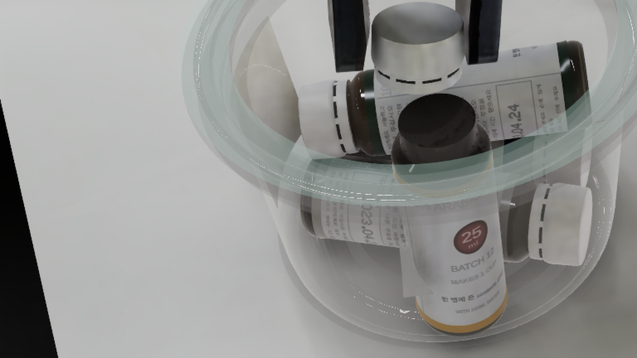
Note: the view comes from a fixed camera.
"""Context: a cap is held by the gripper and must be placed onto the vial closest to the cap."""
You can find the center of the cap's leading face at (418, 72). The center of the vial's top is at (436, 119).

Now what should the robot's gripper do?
Tilt the cap's tail end 7° to the left and 11° nearer to the camera, pivoting on its leading end. Move the cap 0.0026 m to the right and 0.0118 m nearer to the camera. Then push it straight on.
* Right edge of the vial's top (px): (475, 114)
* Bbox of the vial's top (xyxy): [397, 93, 475, 147]
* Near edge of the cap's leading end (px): (422, 94)
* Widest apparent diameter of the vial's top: 78 px
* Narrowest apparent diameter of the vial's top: 53 px
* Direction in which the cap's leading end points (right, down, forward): [0.05, 0.82, 0.57]
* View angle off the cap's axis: 60°
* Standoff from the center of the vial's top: 0.0051 m
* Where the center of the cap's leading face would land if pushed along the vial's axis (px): (420, 88)
